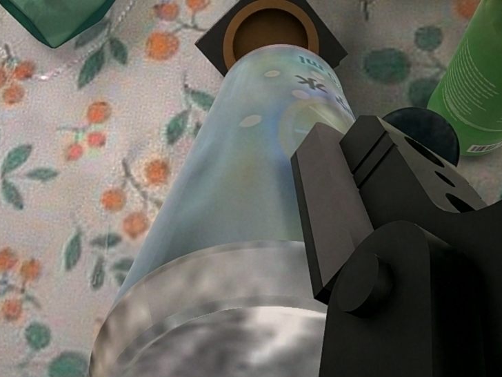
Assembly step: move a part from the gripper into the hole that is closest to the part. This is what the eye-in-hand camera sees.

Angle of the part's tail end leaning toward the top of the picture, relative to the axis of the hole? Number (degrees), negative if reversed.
-1.9

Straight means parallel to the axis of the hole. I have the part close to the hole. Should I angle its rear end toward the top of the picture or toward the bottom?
Top

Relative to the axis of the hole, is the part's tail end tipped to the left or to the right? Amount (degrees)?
left, 2.5 degrees

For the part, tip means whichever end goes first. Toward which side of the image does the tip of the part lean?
Right

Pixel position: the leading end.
[280, 109]

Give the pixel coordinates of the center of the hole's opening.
[270, 49]

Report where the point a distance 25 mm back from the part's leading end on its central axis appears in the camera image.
[279, 130]

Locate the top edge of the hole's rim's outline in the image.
[271, 7]

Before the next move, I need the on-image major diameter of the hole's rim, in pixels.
81 px

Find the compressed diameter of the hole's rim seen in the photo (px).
78 px

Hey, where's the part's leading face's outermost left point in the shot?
[217, 108]

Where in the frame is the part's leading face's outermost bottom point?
[278, 167]

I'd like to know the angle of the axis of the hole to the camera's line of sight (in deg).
9.0 degrees

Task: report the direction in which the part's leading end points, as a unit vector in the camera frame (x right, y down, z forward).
[0.06, -0.46, 0.89]

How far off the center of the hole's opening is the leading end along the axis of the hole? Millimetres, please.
Unclear from nearly end-on: about 122 to 159 mm. A side view would help.

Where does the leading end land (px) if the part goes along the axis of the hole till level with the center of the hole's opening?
[271, 48]

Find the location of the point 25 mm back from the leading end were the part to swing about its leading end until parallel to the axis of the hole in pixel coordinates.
[282, 128]

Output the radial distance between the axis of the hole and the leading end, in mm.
1 mm
